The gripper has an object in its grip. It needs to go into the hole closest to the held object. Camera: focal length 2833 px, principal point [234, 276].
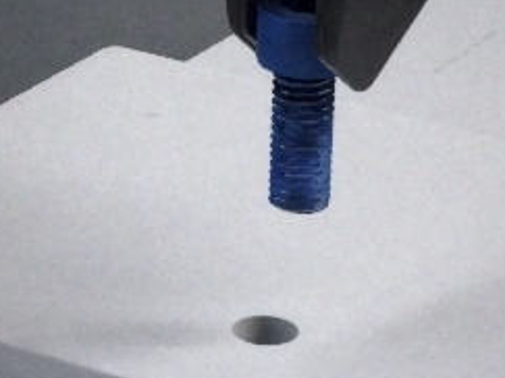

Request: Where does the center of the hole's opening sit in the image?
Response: [265, 329]

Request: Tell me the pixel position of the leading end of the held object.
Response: [299, 202]

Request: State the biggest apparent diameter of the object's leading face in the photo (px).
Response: 62 px

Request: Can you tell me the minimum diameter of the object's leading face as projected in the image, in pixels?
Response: 26 px

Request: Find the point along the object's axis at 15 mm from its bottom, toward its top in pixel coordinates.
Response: [304, 98]

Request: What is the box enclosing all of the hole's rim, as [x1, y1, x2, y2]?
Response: [232, 315, 298, 344]

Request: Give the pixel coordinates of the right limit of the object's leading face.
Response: [330, 204]

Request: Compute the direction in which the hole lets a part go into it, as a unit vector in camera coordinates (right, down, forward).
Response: [-0.04, 0.90, 0.42]

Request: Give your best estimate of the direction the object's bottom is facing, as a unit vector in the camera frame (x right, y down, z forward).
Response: [-0.04, 0.90, 0.44]

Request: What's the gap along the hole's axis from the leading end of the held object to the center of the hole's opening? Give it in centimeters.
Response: 1.93 cm

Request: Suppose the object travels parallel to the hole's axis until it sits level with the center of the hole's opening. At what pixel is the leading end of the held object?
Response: [291, 332]

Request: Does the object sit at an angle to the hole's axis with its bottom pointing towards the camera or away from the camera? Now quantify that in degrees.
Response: Away, 1°
